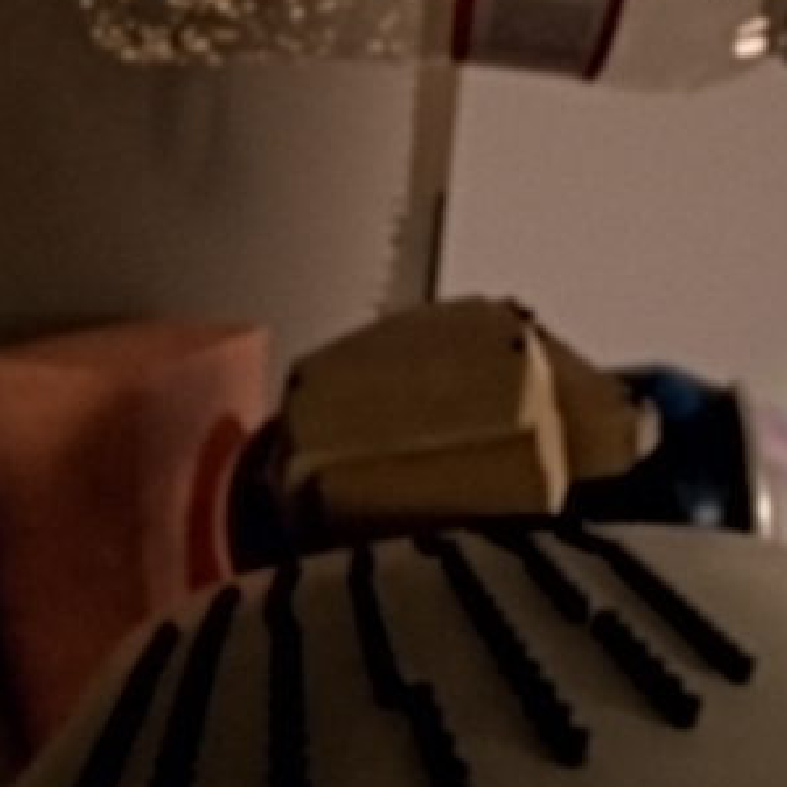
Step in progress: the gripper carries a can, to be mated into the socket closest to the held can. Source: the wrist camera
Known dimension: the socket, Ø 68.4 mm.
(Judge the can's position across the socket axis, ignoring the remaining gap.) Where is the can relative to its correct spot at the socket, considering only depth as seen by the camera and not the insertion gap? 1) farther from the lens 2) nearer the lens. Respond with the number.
2
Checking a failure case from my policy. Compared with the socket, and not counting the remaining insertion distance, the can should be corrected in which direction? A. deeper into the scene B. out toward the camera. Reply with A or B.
A
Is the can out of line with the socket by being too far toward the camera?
Yes
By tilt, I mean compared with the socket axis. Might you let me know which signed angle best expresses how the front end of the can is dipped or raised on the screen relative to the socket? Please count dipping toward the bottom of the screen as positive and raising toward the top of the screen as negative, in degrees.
+5°
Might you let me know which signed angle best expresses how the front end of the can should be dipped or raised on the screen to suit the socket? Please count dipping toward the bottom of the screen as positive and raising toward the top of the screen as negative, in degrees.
-5°
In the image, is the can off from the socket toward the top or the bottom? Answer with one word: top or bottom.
top
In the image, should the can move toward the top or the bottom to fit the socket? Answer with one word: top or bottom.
bottom
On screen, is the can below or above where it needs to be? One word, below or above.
above
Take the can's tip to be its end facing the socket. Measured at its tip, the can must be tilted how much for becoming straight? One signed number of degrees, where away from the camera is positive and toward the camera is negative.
-24°
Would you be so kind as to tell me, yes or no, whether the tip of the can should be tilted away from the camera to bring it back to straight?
No
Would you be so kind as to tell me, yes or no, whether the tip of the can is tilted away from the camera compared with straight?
Yes
